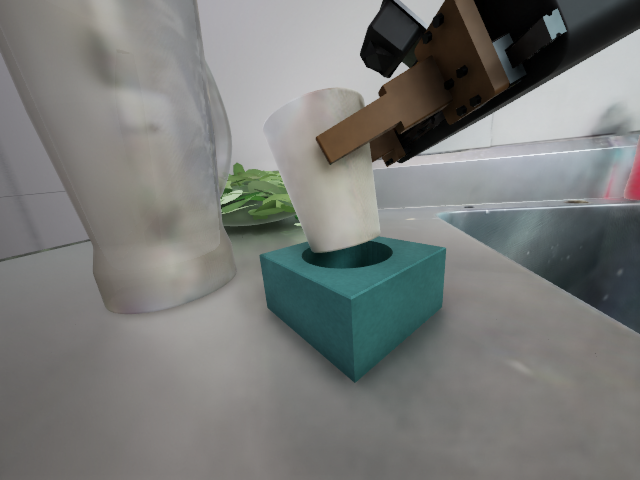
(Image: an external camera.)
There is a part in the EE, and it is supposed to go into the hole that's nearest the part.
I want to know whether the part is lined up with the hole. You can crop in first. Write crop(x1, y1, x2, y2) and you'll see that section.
crop(140, 10, 440, 310)
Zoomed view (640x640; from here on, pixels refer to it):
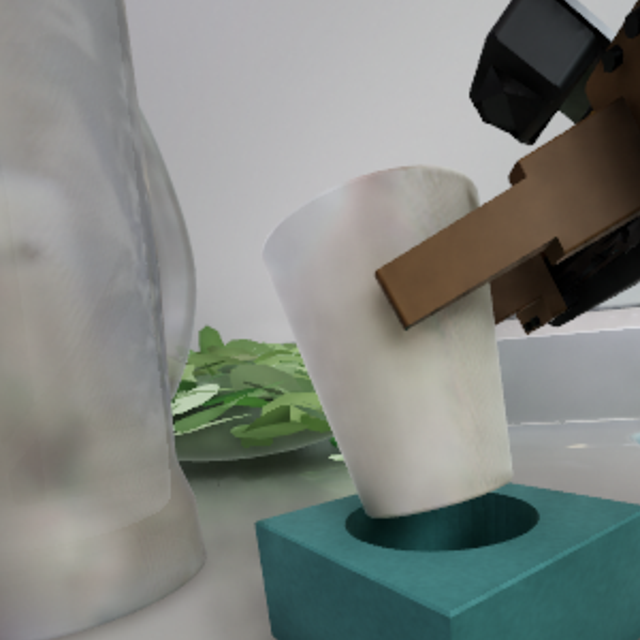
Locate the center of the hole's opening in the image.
(439, 515)
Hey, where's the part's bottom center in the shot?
(438, 496)
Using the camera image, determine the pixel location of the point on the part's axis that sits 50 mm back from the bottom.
(394, 327)
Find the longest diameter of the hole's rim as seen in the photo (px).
194 px
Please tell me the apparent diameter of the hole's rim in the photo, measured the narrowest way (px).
61 px
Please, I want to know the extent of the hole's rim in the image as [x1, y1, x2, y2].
[344, 490, 538, 551]
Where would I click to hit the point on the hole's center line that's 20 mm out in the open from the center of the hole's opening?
(436, 448)
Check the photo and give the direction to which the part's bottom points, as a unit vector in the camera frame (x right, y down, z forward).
[0.27, 0.96, 0.10]
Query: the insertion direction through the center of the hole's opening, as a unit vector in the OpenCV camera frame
[0.08, 0.96, 0.25]
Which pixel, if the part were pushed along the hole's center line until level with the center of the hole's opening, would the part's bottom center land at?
(439, 515)
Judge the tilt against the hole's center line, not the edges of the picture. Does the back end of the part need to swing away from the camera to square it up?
No
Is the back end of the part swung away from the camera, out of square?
Yes
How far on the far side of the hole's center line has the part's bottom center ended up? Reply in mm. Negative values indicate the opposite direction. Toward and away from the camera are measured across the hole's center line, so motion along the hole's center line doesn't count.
0.0
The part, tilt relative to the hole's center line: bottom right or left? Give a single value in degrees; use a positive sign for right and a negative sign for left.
12
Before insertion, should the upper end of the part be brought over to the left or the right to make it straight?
right
